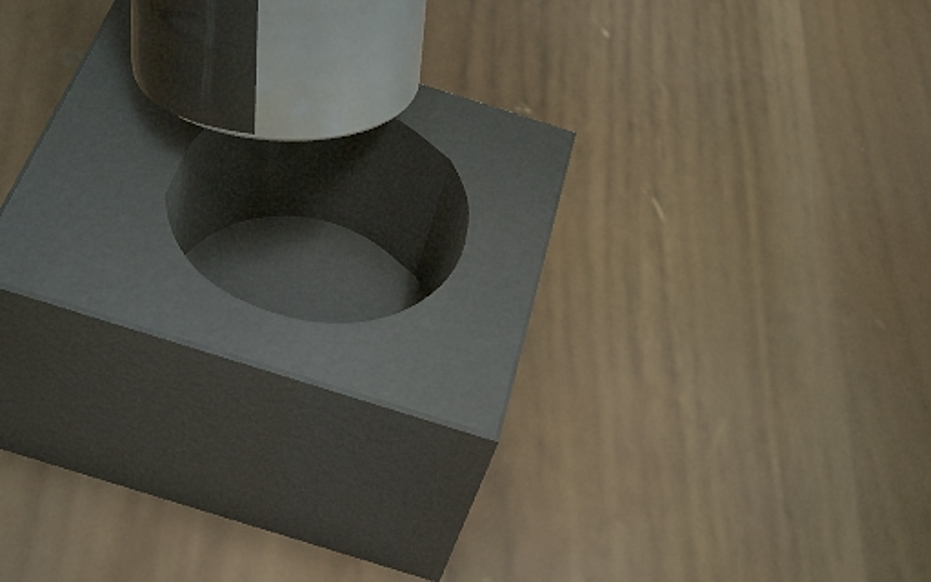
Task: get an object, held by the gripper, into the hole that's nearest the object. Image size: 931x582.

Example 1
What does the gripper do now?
Tilt the object's top 7.3° to the right and 17.8° nearer to the camera, pivoting on its leading end. Move the object 10.8 mm to the right and 18.7 mm nearer to the camera. Then guide it straight in.
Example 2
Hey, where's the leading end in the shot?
[277, 77]
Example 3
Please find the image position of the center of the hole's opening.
[322, 203]
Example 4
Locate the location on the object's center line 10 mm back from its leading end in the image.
[279, 21]
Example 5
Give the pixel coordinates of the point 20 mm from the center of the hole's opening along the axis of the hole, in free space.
[340, 118]
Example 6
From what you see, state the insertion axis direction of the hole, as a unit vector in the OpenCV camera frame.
[-0.21, 0.60, 0.78]
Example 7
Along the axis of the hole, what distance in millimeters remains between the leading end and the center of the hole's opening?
7.0 mm
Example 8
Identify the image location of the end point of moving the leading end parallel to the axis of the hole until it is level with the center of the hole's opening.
[272, 106]
